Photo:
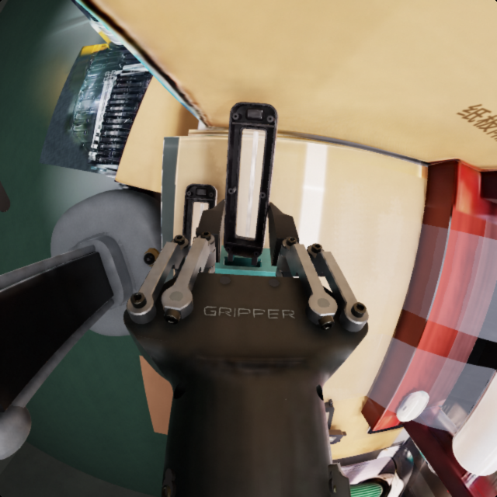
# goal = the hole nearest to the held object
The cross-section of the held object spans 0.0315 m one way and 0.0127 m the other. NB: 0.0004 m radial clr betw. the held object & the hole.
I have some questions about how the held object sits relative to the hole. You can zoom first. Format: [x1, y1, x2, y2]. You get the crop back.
[160, 100, 380, 320]
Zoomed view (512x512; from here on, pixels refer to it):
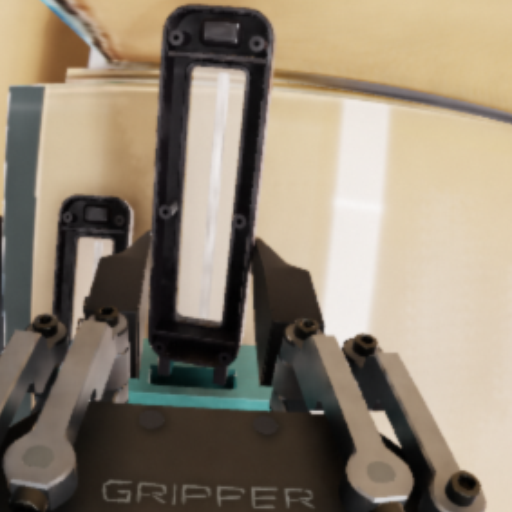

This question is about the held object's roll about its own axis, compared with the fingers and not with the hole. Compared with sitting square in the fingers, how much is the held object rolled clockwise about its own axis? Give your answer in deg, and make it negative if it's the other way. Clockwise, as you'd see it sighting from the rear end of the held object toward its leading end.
12

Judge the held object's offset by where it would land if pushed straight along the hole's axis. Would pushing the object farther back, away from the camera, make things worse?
No

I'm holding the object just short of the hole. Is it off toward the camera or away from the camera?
It's off toward the camera.

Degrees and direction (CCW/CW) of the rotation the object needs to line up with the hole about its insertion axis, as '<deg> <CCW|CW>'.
11 CCW

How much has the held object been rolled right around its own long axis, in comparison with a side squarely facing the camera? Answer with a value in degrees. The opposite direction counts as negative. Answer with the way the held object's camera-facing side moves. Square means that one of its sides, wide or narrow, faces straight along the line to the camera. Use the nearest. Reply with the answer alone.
-9

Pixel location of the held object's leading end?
(192, 374)

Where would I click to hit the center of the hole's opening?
(192, 377)

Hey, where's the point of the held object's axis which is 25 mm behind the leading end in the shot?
(197, 311)

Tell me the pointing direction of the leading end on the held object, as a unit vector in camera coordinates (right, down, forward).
[-0.08, 0.86, 0.50]

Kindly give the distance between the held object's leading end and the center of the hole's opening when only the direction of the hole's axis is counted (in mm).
4.5

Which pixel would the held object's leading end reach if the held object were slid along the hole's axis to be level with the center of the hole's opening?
(192, 384)

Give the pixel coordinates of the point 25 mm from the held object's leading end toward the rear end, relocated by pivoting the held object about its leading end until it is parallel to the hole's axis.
(197, 312)
